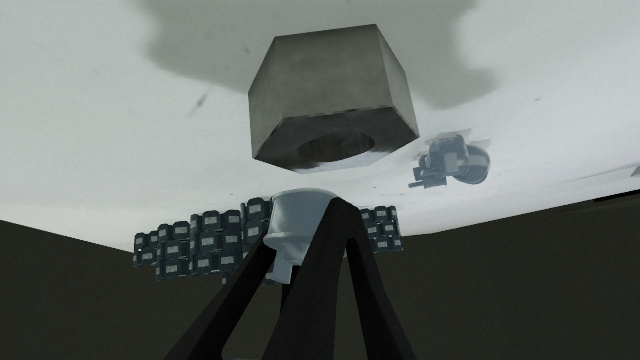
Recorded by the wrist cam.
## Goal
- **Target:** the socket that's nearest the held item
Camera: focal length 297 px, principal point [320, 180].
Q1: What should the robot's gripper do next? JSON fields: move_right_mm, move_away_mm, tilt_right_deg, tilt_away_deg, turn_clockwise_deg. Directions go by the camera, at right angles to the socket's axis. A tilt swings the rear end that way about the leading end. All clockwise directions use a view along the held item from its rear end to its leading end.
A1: {"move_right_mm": 13.8, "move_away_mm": 1.3, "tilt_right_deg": 13, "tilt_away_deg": 13, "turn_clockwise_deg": 0}
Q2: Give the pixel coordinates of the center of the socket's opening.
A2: [336, 148]
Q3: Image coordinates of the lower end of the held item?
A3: [312, 204]
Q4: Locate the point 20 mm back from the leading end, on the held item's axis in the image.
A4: [305, 250]
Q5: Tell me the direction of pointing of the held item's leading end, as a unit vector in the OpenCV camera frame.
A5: [0.12, -0.87, 0.47]
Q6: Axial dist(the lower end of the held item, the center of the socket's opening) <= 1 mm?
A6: no
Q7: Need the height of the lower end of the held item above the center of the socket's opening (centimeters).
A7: 2.5 cm
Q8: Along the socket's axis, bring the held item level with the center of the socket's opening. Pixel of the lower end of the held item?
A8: [306, 151]
